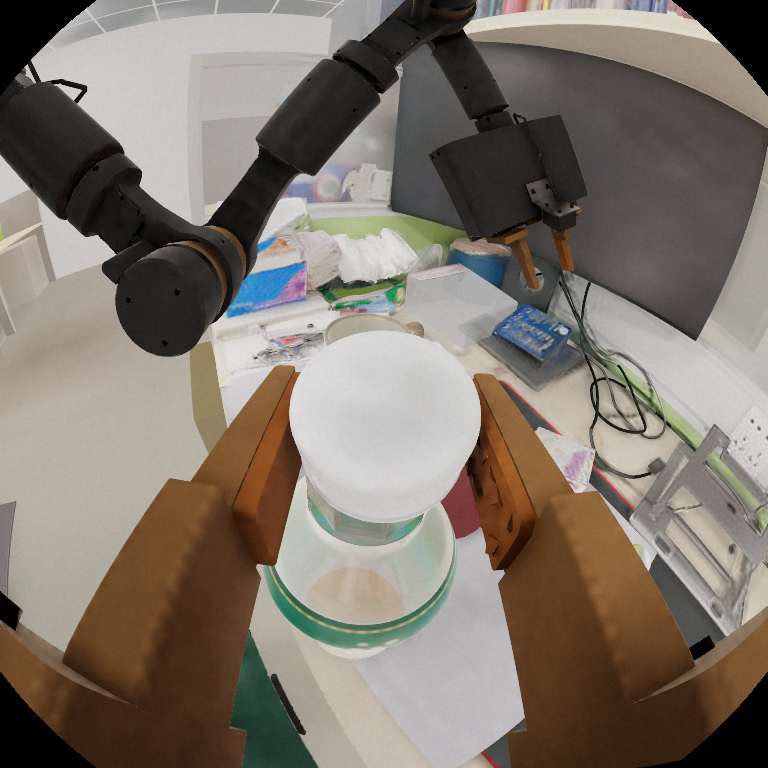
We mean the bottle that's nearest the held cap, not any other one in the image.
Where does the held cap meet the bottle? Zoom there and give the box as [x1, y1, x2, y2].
[250, 350, 490, 590]
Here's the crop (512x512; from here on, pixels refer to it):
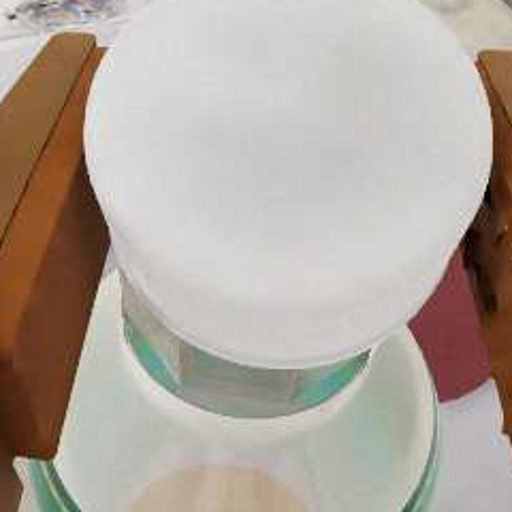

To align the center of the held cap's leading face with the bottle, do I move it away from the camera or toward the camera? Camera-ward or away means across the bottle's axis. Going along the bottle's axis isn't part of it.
toward

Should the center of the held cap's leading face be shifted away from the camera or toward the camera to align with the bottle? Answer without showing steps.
toward

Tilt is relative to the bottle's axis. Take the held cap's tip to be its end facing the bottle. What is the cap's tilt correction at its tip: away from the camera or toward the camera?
The tip needs 15° toward the camera.

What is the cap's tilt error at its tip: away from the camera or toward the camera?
The tip is off by 15° away from the camera.

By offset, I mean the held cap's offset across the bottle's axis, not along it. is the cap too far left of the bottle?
no

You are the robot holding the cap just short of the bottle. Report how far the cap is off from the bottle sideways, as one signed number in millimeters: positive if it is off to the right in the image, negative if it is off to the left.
+2 mm

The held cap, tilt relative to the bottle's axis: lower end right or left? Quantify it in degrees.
right, 2 deg

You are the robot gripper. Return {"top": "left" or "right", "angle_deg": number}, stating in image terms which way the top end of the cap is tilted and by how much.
{"top": "left", "angle_deg": 2}
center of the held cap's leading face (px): (283, 200)
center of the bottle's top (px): (256, 248)
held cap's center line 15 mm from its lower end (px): (290, 109)
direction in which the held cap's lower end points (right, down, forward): [-0.04, 0.58, 0.82]
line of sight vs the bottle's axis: 35 deg
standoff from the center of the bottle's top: 4 mm
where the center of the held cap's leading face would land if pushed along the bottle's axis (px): (278, 229)
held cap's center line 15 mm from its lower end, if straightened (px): (304, 70)
